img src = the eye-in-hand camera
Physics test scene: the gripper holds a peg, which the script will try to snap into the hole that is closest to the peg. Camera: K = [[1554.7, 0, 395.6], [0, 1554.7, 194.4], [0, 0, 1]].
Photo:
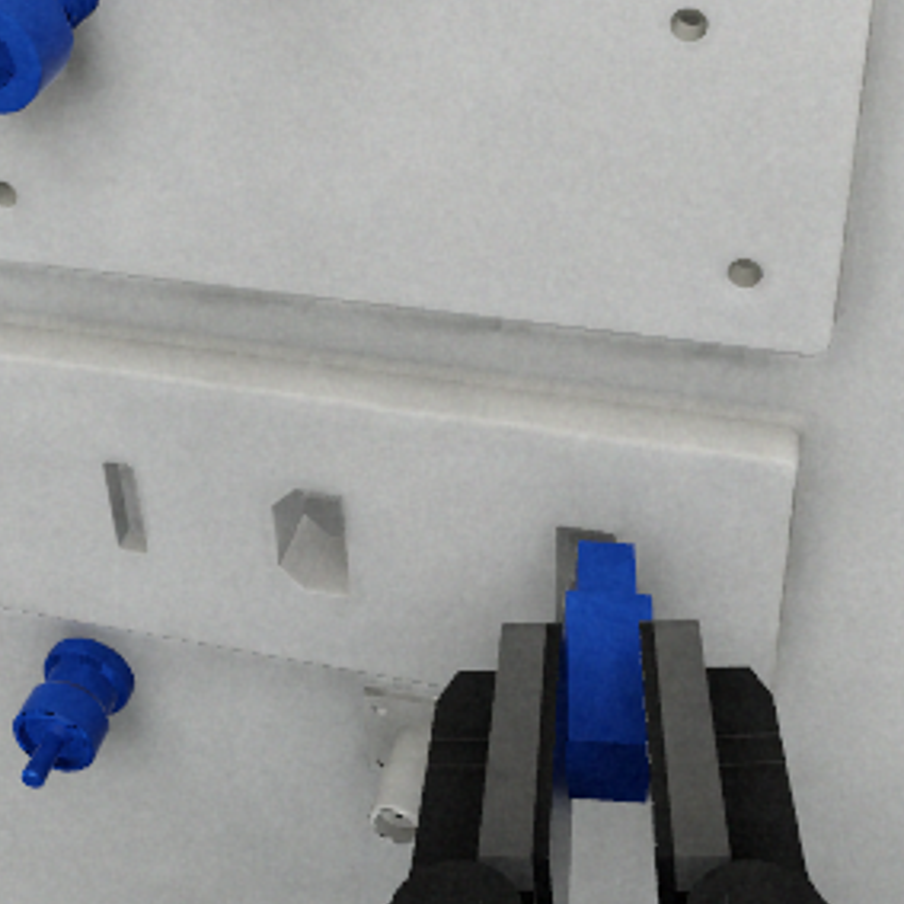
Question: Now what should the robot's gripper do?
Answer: Swing the peg's tail end 10° to the left, pivoting on its leading end. Roll it 2° anticlockwise, as seen from its tail end. Shift the peg 2.4 mm to the left and 6.3 mm further from the camera. Then guide it straight in.
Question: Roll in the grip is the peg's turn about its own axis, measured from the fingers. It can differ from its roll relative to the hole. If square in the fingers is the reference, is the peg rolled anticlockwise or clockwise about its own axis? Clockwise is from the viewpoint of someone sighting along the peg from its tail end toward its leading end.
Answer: clockwise
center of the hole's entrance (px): [584, 586]
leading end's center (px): [601, 597]
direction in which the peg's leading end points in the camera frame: [0.09, -0.52, 0.85]
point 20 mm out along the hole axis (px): [557, 706]
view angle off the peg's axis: 46°
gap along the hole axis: 7.2 mm
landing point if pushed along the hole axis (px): [610, 556]
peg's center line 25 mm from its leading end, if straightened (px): [567, 761]
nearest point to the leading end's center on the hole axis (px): [575, 627]
